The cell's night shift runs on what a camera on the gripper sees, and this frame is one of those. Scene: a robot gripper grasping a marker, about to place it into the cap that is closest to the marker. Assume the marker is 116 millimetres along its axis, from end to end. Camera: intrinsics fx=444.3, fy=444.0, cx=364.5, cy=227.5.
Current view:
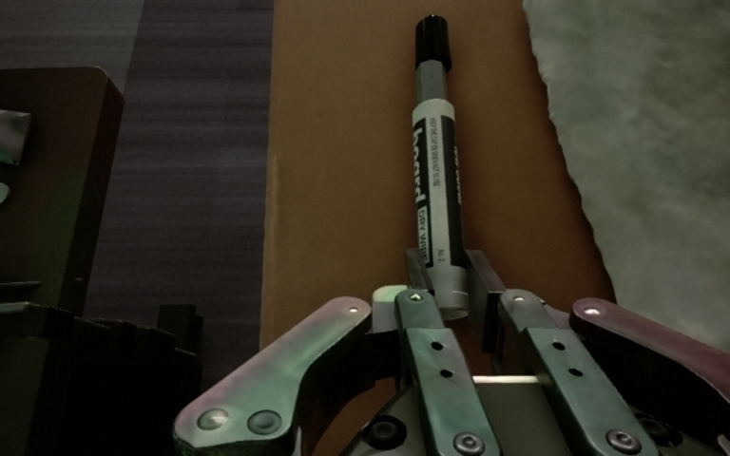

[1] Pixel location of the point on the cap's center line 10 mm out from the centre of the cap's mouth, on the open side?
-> [434, 84]
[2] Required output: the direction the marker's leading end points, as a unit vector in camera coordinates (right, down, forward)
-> [0.01, -0.91, 0.40]
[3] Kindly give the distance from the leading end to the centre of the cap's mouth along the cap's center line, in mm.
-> 3.3 mm
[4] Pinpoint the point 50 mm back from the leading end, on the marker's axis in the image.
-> [435, 160]
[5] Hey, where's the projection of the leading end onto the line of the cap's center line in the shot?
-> [433, 72]
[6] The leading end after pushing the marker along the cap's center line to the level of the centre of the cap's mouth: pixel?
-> [430, 64]
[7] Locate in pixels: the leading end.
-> [430, 70]
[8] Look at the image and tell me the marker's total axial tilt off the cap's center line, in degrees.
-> 2 degrees
